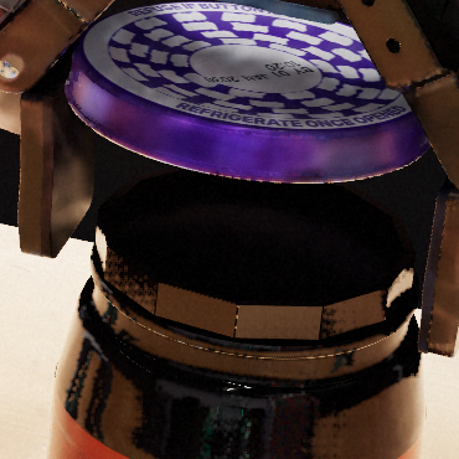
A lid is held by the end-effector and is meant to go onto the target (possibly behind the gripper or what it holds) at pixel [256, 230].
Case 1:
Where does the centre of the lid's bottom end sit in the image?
(250, 110)
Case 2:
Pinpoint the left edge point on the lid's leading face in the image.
(65, 86)
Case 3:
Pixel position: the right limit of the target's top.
(414, 248)
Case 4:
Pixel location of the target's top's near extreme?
(248, 304)
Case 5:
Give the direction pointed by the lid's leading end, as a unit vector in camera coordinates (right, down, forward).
[-0.12, 0.92, 0.37]
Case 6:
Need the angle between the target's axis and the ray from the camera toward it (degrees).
63 degrees
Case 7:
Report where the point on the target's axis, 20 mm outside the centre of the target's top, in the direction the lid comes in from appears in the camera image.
(268, 133)
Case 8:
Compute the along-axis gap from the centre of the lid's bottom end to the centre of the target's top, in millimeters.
29.4 mm
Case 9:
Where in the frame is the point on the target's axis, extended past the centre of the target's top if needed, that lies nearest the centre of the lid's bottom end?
(273, 87)
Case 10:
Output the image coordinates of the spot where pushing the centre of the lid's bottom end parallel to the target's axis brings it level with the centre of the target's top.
(234, 255)
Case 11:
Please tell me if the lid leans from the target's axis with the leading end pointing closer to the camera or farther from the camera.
Closer
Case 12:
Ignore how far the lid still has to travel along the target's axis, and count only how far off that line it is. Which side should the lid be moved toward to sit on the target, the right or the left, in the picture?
right
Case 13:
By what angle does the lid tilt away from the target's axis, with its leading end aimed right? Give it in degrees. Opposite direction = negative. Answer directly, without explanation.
-1
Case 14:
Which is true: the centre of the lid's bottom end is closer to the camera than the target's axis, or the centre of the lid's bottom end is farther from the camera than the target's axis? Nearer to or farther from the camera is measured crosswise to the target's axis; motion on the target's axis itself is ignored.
Closer
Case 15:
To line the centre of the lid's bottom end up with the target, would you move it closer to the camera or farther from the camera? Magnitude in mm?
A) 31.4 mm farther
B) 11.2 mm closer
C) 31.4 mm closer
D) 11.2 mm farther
D
